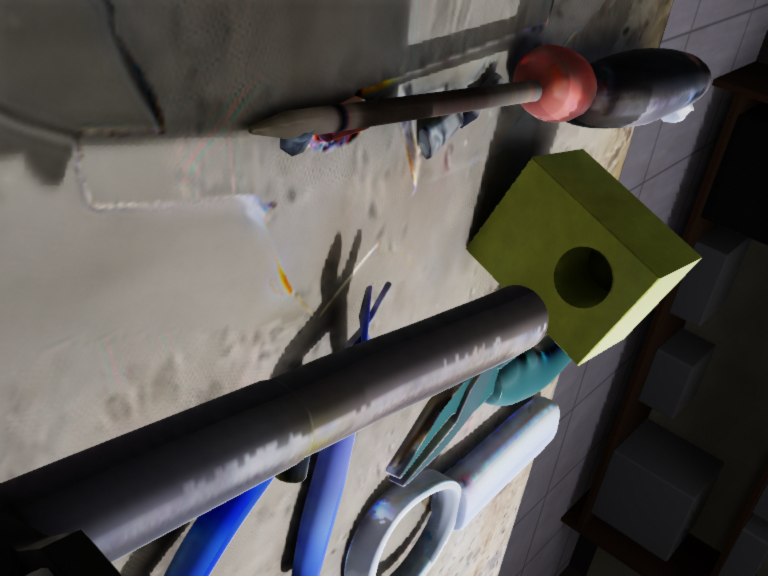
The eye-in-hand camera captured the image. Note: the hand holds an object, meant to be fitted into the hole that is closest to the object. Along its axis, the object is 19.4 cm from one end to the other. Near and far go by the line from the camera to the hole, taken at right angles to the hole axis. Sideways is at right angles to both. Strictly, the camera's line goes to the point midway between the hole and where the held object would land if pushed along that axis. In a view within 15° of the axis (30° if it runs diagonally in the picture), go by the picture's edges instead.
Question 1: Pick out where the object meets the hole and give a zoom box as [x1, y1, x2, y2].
[318, 126, 768, 576]
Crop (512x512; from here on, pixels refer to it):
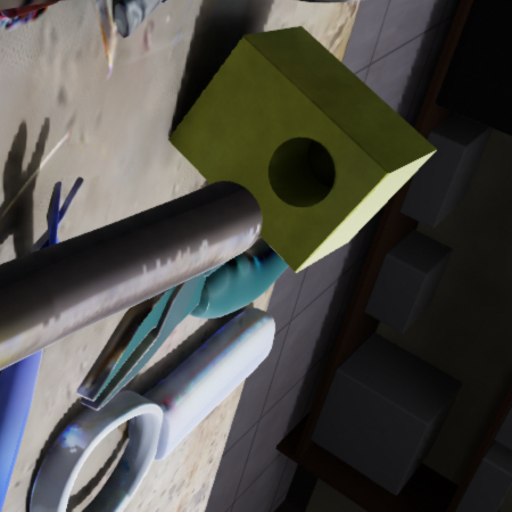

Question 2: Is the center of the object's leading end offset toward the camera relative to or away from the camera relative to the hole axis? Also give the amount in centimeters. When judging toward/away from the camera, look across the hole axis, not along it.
Toward, 0.38 cm

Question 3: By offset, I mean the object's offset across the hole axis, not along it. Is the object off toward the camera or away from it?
toward

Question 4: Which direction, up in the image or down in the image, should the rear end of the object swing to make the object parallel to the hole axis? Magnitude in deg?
0°

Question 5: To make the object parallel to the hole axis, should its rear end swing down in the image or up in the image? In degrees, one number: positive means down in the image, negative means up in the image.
0

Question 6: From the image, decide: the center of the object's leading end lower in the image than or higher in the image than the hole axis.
Lower

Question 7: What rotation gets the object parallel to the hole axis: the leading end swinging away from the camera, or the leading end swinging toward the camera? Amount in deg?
Away, 1°

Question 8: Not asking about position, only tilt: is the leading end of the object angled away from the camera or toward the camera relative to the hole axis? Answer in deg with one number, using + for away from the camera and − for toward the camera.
-1

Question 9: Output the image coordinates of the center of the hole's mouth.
(300, 172)

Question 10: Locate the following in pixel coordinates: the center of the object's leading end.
(228, 216)

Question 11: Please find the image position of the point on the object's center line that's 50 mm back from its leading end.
(96, 277)

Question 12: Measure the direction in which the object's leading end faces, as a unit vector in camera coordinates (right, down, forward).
[0.64, -0.21, 0.74]

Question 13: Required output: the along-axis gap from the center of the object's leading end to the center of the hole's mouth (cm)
4.73 cm

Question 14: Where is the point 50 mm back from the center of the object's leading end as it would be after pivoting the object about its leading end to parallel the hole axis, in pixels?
(97, 274)

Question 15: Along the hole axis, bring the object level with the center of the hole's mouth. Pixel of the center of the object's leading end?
(316, 177)
